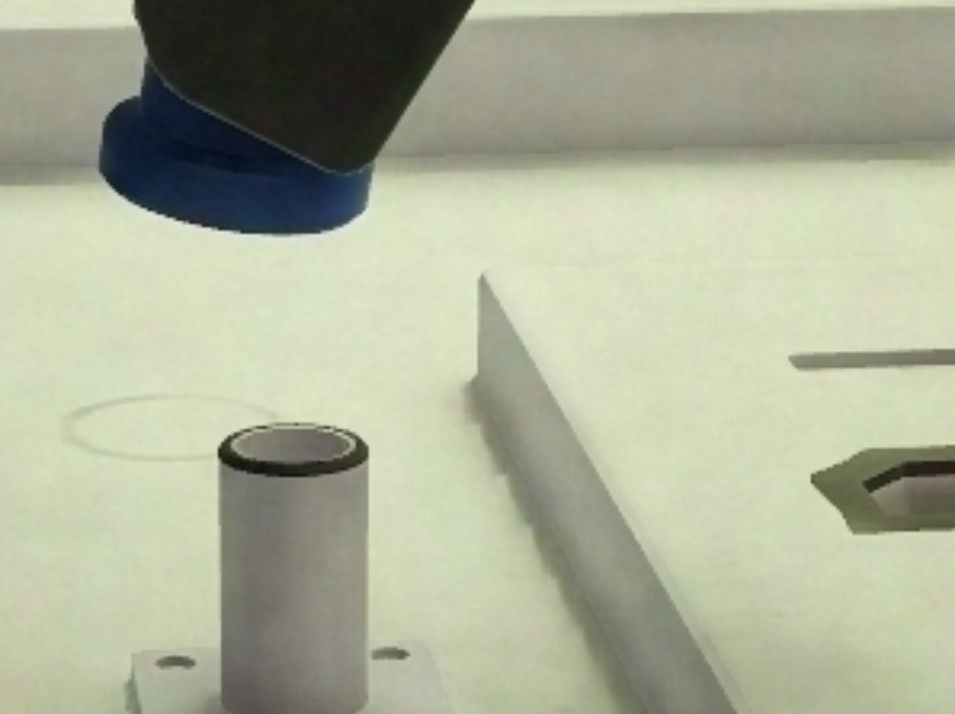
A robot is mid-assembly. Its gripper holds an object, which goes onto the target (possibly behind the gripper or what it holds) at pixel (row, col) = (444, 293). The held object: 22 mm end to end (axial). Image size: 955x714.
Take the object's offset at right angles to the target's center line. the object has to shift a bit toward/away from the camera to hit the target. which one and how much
away, 1.9 mm

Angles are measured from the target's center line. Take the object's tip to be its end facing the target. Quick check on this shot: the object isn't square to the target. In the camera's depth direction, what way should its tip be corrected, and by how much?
Toward the camera, 4°

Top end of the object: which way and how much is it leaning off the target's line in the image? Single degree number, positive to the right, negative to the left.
9°

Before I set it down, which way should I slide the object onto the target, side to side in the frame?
Right
